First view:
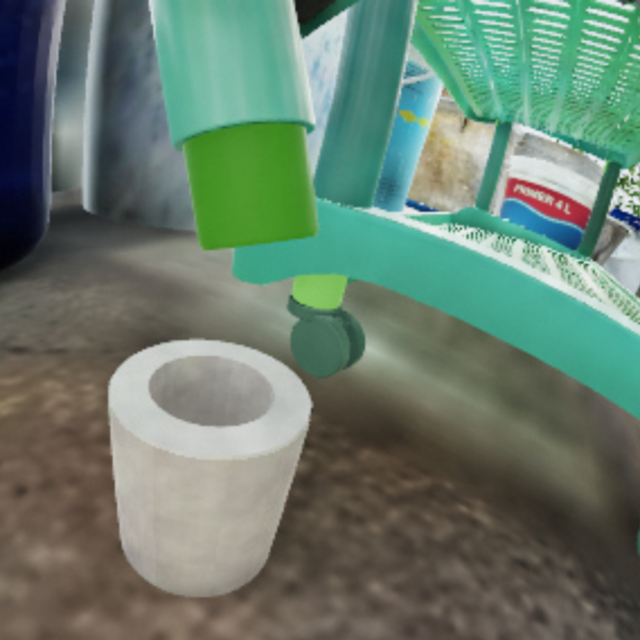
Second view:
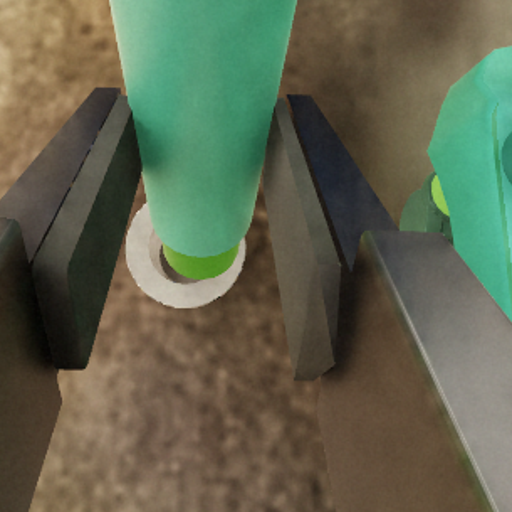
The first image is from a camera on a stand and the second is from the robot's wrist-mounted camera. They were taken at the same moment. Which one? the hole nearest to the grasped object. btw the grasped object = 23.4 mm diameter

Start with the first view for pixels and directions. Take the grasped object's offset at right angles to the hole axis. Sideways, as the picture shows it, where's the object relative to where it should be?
Too far right
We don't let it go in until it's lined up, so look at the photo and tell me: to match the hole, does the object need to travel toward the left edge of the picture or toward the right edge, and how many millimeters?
Toward the left edge, 4.6 mm
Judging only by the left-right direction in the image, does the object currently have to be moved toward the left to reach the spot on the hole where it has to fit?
Yes
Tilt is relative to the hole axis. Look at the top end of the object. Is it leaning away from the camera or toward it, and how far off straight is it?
Away from the camera, 11 degrees
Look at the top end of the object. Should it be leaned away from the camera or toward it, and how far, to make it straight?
Toward the camera, 11 degrees
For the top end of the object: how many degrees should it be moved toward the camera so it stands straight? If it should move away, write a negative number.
+11°
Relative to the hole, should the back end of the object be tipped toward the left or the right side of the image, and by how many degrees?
Toward the right side, 17 degrees
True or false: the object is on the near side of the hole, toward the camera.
False
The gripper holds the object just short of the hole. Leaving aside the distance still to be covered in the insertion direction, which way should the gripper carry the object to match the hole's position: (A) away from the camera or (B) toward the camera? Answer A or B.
B
